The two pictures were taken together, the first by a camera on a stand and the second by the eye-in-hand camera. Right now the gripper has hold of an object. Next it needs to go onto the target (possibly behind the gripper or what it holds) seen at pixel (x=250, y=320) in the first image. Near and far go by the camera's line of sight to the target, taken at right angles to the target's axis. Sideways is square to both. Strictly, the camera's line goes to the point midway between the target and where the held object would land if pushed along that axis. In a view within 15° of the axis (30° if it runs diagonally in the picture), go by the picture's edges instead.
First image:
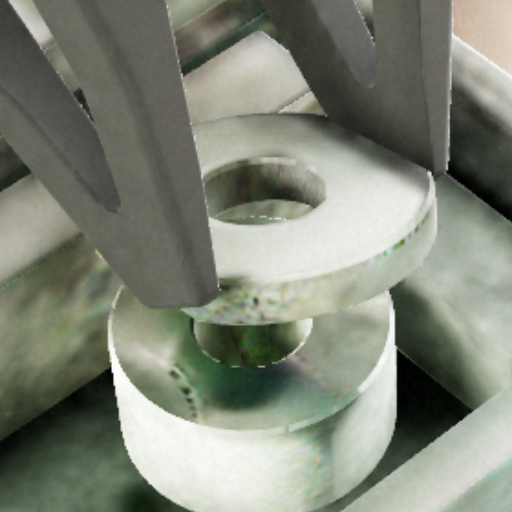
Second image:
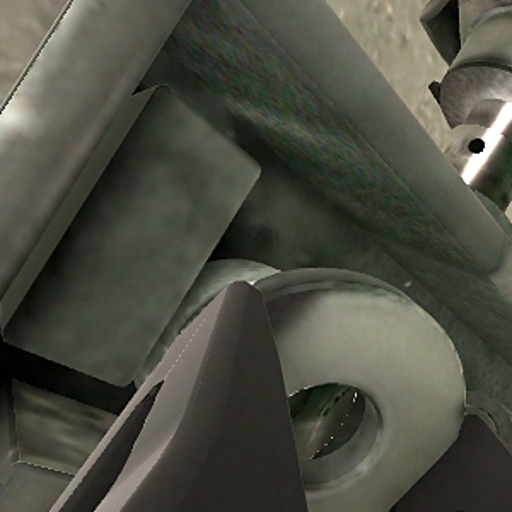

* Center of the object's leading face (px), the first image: (266, 235)
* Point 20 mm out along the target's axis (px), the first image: (242, 222)
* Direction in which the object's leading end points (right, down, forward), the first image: [0.06, 0.85, 0.52]
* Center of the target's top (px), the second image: (273, 387)
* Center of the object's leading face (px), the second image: (310, 412)
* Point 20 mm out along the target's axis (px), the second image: (330, 435)
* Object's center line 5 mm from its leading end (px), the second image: (318, 430)
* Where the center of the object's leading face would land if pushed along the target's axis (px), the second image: (265, 375)
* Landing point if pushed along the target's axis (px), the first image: (272, 315)

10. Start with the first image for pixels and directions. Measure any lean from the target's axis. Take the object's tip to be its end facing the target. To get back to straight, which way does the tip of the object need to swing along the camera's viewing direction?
Away from the camera

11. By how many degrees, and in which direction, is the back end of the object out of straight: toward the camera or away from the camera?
17°, away from the camera

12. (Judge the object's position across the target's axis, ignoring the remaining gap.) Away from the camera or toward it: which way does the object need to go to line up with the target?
toward

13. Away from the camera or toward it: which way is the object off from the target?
away

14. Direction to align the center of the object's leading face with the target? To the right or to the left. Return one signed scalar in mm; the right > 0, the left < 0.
-3.1

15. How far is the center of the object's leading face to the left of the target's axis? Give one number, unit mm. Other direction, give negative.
-3.1

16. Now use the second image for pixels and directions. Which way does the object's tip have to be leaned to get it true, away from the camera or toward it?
Toward

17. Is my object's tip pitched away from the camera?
Yes.
